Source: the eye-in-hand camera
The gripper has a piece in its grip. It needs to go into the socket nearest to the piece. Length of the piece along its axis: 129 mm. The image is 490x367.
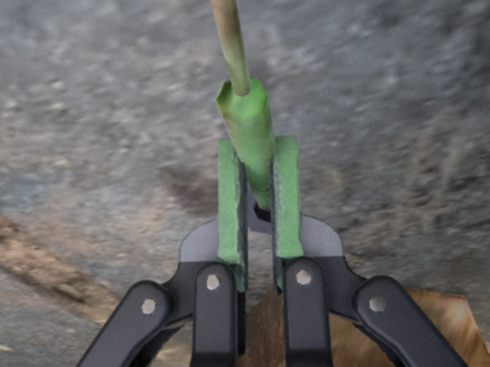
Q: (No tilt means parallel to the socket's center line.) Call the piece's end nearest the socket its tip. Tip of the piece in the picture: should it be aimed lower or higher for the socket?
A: higher

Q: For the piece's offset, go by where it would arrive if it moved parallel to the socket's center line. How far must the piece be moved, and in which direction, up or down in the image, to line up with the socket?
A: 3 mm down

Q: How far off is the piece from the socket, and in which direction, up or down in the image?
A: 3 mm up

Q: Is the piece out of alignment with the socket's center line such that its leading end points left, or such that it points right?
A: Right

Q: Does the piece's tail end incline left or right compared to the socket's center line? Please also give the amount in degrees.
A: Left, 6°

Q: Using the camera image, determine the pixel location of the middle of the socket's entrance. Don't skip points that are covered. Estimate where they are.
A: (268,206)

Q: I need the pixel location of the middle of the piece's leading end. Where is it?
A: (269,198)

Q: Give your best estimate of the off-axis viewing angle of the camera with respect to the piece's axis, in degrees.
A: 16°

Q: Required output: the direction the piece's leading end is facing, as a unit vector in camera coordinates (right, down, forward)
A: [0.13, 0.30, 0.94]

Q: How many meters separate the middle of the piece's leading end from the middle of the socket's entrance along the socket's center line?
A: Hard to tell from nearly end-on: roughly 0.000 to 0.014 m. A look from the side would help.

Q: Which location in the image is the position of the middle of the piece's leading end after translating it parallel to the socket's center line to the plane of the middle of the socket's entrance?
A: (269,199)
